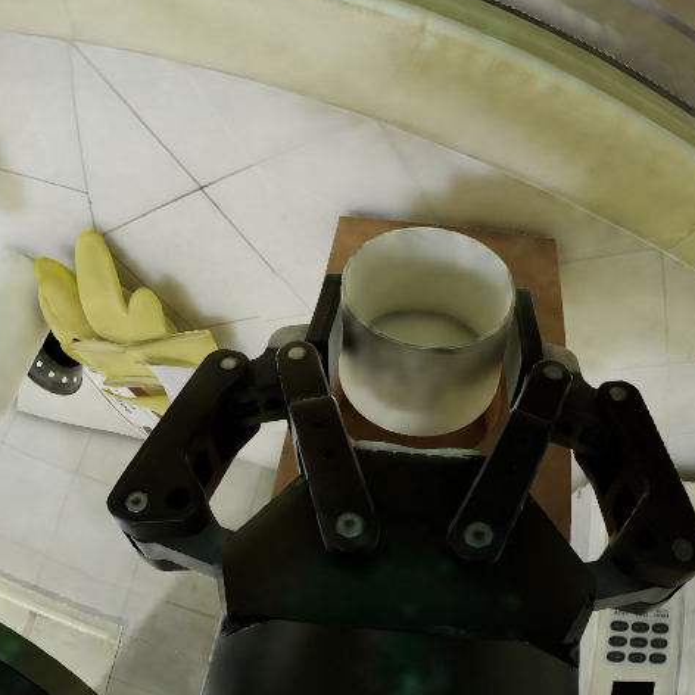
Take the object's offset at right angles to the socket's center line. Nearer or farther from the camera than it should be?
farther
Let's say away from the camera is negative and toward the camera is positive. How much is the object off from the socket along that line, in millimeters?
-6 mm
